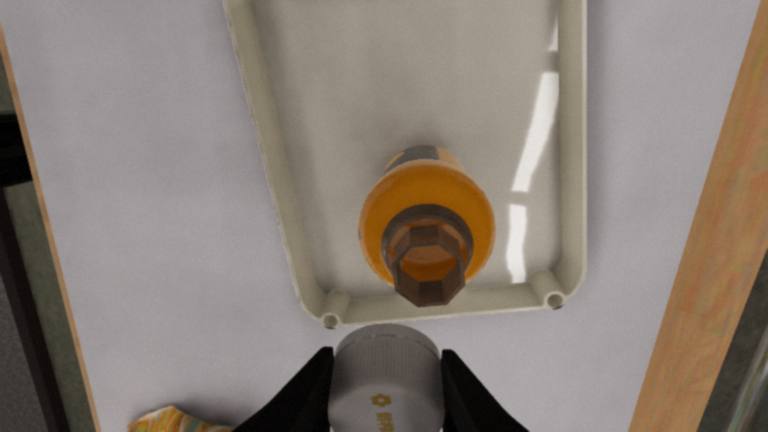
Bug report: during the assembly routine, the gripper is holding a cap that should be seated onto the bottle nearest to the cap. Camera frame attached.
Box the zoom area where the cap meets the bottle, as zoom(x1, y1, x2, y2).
zoom(310, 152, 590, 432)
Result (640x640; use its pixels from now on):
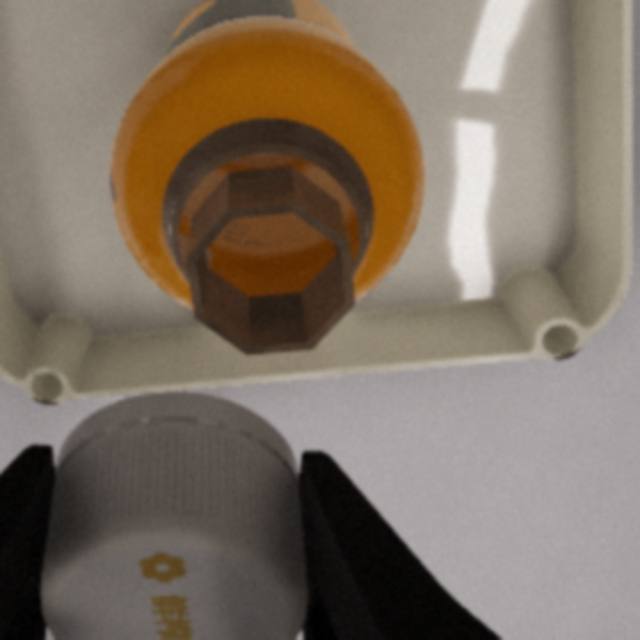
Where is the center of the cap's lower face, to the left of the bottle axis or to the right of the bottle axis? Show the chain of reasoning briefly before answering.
Leading end at (176, 476), bottle at (270, 281)
Gap along the axis ≈ 24.0 mm
Pushed straight on, it lands at (188, 372)
Its miss has a component of 79.2 px left
Scale that way ≈ 6.63 px/mm
Offset = 79.2 / 6.63 = 11.9 mm
=> Left
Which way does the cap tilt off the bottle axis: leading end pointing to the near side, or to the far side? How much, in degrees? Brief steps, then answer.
If it were straight, the cap would be seen about 39° from end-on
It's seen about 52° from end-on
Its rear end leans 52 - 39 = 13° to the far side, so its leading end points to the near side
=> Near side, 13°
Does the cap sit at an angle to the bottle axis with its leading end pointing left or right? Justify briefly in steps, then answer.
Leading end at (176, 476)
10 mm back along its center line: (174, 545)
If it were straight, that would be at (170, 532)
The difference has a component of 4.6 px right
At about 8.4 px/mm, that's 4.6 / 8.4 = 0.5 mm
Its rear end leans asin(0.5 / 10) = 3° that way, so its leading end points left
=> Left
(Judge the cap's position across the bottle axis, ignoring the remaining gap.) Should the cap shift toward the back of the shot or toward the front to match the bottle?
Toward the front
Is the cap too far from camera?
Yes
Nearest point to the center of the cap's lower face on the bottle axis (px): (275, 371)
